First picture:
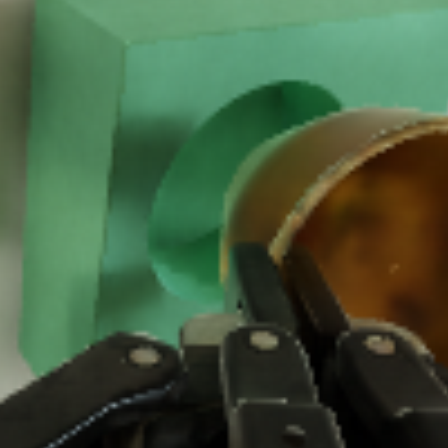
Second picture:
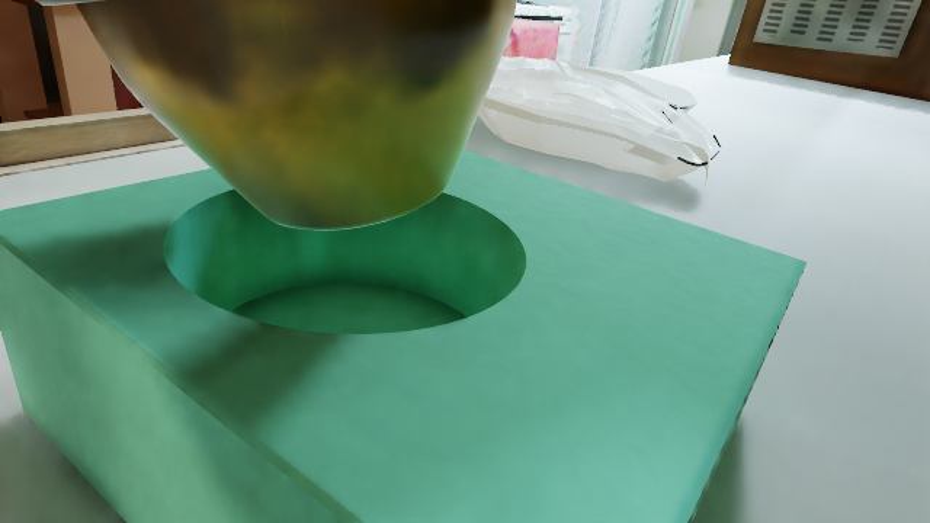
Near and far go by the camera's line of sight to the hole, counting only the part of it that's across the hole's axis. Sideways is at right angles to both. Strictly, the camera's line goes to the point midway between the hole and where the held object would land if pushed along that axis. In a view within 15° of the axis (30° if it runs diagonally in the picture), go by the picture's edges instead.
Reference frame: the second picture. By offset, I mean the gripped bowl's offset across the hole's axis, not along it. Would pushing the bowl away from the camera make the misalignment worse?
Yes
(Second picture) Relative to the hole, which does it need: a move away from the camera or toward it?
toward
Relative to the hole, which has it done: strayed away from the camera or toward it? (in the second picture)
away
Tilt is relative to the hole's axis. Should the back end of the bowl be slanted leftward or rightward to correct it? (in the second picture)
It should be slanted rightward.
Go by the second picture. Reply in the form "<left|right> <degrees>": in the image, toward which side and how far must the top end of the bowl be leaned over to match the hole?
right 13
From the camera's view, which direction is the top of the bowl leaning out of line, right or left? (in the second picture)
Left
